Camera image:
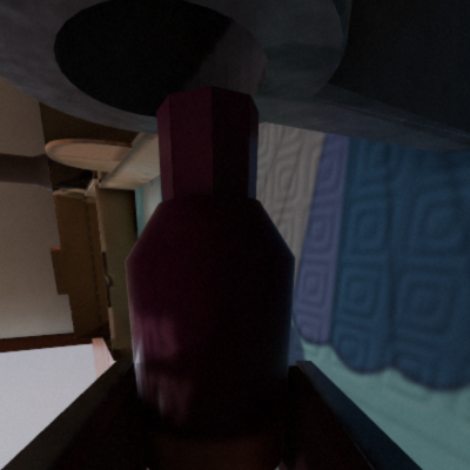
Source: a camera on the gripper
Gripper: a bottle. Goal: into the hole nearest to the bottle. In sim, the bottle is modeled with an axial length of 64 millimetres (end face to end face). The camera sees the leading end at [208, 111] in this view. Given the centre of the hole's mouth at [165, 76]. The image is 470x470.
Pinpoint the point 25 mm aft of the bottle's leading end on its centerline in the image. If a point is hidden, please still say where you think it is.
[210, 278]

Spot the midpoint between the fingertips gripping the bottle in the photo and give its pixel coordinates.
[214, 409]

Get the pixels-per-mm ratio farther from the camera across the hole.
3.3

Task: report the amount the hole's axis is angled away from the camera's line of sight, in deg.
68

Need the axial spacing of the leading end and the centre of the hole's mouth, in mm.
6

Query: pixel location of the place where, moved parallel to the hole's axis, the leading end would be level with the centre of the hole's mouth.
[208, 64]

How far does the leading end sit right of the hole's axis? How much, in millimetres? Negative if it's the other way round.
7

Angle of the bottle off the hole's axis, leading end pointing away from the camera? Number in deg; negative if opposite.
1

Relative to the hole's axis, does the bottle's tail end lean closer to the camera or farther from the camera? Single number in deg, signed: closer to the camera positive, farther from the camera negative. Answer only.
1

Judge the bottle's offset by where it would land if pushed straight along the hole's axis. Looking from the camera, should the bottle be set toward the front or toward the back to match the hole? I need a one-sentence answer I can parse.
It should be set toward the back.

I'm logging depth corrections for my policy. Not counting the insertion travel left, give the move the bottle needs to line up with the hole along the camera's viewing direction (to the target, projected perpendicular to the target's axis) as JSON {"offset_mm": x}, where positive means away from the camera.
{"offset_mm": 4}
